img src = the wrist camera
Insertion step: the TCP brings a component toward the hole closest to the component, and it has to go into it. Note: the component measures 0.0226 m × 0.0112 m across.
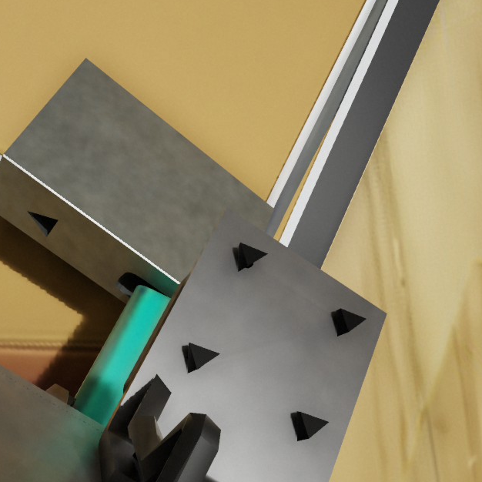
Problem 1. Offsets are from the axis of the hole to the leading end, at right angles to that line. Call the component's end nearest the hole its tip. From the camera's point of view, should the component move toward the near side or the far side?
Toward the far side.
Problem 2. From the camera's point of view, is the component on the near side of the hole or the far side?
The near side.
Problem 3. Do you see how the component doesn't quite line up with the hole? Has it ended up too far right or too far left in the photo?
It's ended up too far right.
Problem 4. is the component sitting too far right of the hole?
yes
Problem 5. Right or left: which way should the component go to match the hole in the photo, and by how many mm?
Left, 5.7 mm
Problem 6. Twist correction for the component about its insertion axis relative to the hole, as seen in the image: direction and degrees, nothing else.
clockwise 14°
